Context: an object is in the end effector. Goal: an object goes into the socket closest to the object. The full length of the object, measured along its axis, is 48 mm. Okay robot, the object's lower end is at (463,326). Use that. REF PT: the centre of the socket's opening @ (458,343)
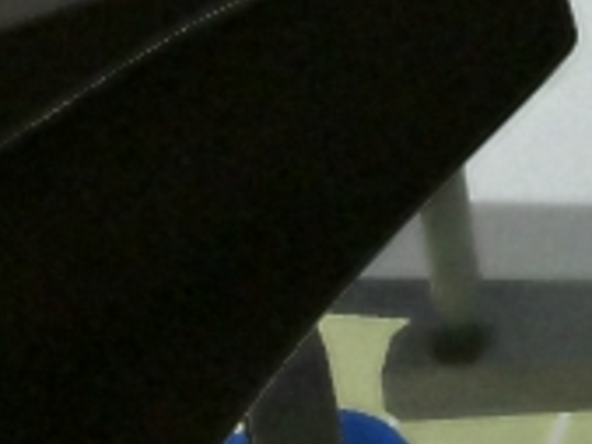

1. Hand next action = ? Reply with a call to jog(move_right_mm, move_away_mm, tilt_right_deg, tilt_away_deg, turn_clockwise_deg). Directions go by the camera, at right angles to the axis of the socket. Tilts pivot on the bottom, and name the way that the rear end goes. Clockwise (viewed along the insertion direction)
jog(-0.6, -0.3, 5, -1, 0)

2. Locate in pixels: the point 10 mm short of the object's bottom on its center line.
(451,250)

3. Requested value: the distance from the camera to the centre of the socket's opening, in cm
14.7 cm

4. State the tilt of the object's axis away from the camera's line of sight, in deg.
55

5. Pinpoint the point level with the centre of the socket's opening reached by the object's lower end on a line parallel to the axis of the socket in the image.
(464,340)
